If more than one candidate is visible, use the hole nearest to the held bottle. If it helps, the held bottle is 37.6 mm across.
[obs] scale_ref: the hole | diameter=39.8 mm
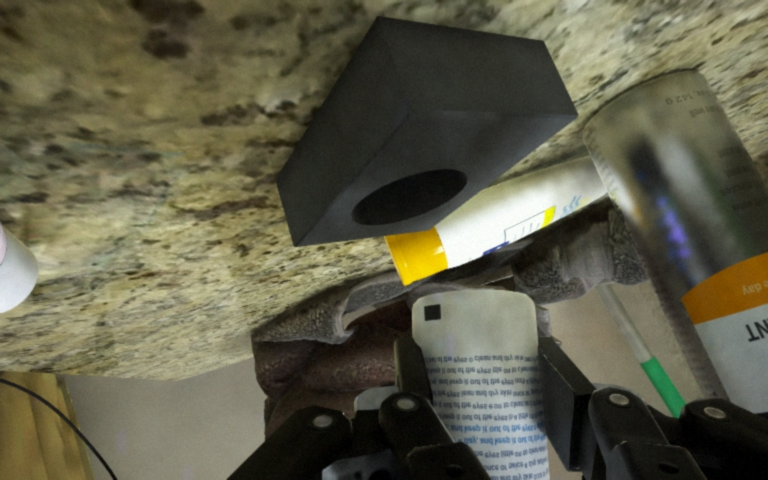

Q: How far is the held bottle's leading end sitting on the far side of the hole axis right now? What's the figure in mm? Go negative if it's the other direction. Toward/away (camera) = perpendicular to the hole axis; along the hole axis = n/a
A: 3.6
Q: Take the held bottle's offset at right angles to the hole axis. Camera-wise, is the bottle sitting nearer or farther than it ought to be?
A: farther
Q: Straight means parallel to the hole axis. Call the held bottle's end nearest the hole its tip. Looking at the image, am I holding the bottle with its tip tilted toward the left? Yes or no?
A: No
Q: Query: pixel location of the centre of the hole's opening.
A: (409, 199)
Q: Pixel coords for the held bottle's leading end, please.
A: (471, 296)
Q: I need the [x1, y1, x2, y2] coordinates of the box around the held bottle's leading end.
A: [414, 288, 530, 304]
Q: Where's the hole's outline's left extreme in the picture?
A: (352, 220)
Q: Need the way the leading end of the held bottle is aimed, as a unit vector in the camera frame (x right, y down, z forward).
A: [-0.01, -0.97, 0.25]
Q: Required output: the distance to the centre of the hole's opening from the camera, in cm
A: 17.1 cm
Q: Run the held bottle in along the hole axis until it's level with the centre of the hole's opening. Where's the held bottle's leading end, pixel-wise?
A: (434, 194)
